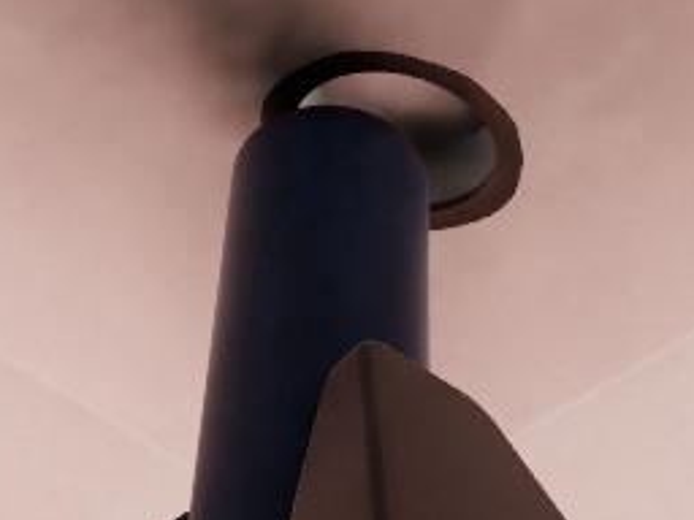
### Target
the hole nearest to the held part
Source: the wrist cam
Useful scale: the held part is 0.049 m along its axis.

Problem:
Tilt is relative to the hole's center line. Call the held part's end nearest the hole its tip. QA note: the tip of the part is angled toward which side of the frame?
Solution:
Left

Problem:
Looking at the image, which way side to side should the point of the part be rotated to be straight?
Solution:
Right

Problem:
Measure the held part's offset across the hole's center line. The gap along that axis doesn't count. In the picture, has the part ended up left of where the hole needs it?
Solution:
Yes

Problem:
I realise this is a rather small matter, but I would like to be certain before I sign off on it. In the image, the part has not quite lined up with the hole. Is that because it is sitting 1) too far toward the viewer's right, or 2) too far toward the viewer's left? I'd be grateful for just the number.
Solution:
2

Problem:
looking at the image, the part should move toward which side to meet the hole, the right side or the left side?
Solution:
the right side

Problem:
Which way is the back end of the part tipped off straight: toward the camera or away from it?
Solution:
The back end is tipped toward the camera.

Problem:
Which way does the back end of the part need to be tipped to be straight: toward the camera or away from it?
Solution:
The back end needs to be tipped away from the camera.
